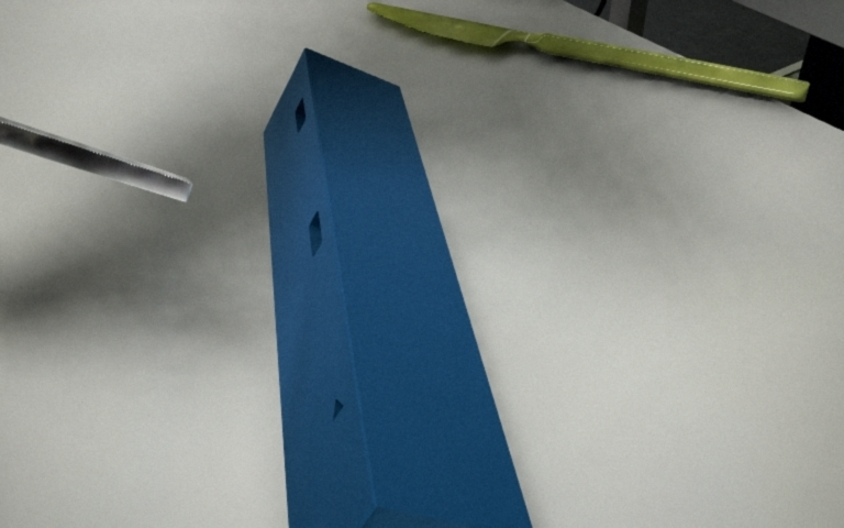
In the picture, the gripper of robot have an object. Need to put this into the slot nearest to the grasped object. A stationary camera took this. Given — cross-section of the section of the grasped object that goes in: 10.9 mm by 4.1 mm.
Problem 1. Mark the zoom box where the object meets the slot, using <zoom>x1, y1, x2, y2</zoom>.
<zoom>50, 0, 440, 390</zoom>
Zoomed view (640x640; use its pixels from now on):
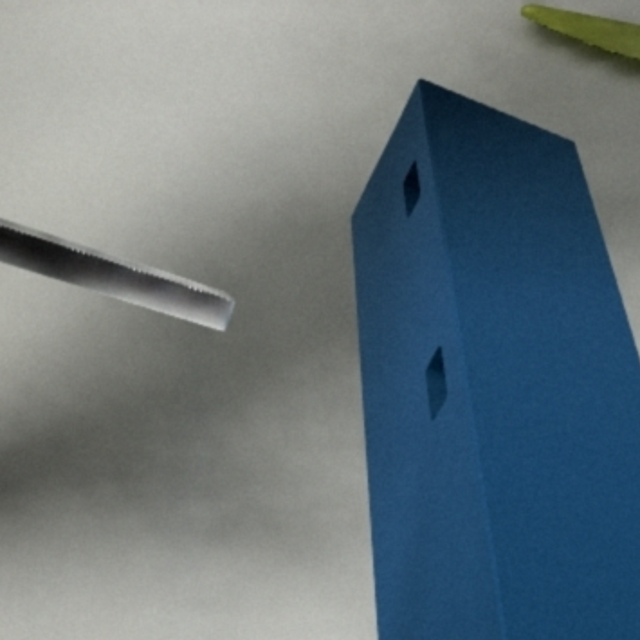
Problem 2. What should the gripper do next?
Roll the object 27° clockwise, as seen from its back end. Then push it straight in.
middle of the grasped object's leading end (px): (228, 312)
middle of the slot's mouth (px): (436, 383)
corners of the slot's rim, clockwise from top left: (440, 342), (447, 396), (431, 424), (425, 370)
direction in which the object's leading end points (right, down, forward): [0.87, 0.28, 0.39]
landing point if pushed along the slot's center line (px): (437, 381)
